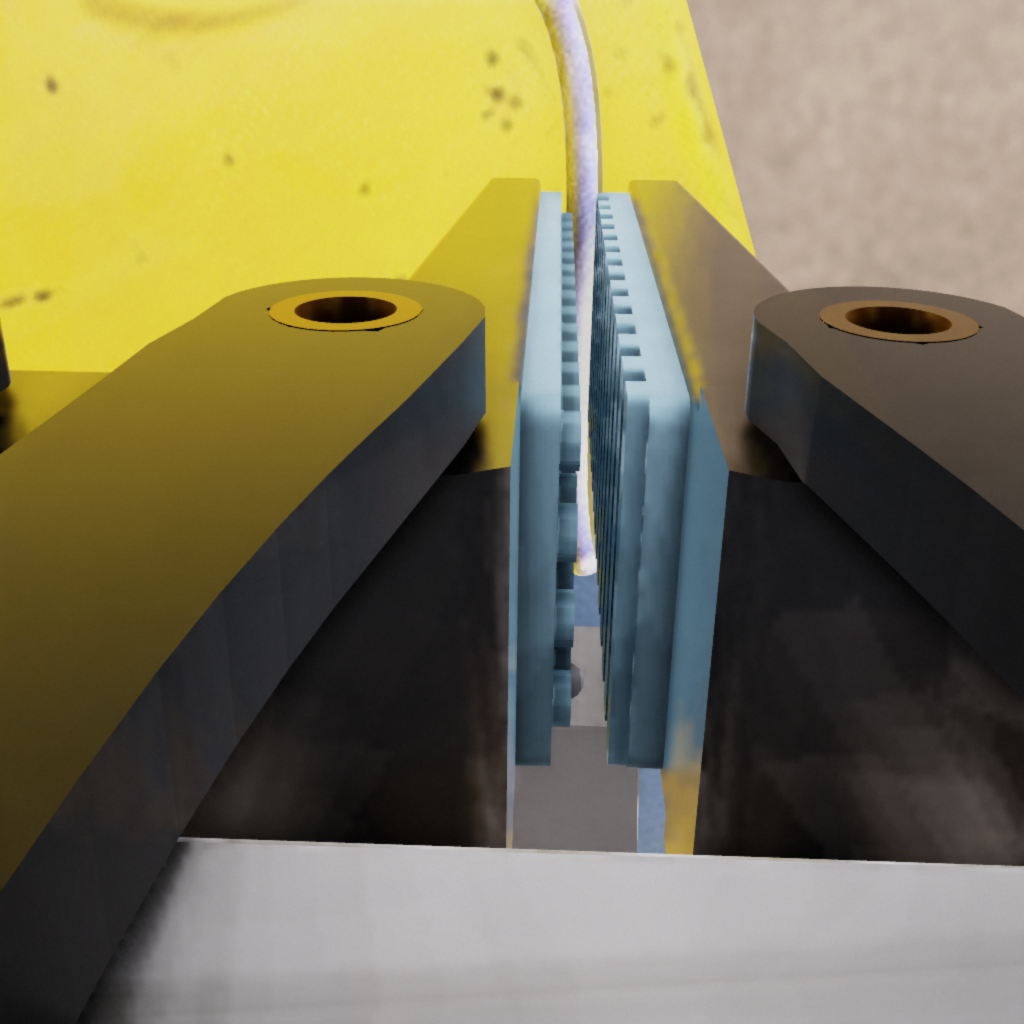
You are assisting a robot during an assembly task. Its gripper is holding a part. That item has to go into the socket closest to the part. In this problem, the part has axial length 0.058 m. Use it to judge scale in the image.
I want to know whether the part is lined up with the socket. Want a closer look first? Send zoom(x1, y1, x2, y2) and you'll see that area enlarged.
zoom(260, 190, 830, 760)
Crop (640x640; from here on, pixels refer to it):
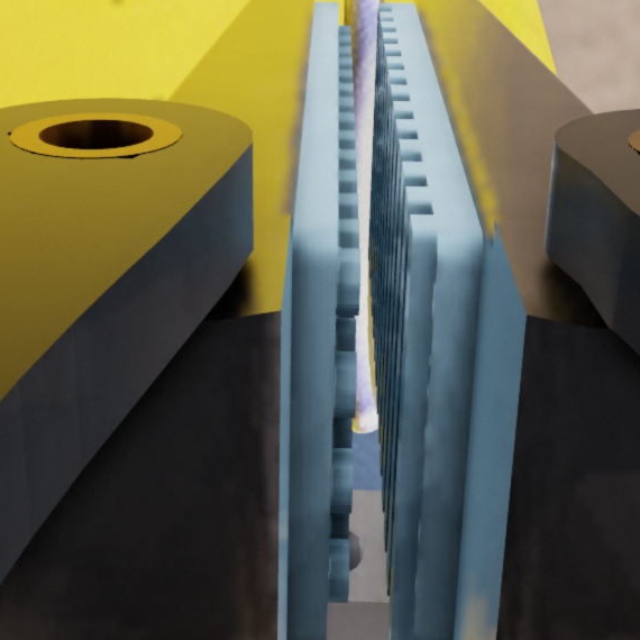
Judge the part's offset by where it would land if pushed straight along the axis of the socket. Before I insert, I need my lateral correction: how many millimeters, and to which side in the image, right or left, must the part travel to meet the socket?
4.3 mm, left
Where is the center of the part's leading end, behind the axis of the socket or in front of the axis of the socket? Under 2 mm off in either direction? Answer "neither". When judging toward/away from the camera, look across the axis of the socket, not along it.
In front
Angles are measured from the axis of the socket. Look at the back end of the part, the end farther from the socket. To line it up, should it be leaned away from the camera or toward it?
Toward it
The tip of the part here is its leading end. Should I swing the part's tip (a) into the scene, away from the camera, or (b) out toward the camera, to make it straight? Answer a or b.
a
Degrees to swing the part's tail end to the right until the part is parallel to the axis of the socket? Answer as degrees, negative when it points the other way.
-1
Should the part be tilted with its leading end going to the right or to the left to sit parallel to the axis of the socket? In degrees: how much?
1 degree right
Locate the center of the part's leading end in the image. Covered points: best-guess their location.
[364, 428]
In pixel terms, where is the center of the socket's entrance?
[326, 551]
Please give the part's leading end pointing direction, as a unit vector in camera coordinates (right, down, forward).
[0.04, 0.90, 0.42]
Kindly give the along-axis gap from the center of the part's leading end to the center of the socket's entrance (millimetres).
20.3
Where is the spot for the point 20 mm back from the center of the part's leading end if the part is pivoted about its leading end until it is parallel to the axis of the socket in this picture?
[359, 251]
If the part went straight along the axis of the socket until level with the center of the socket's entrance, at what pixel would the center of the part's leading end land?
[368, 577]
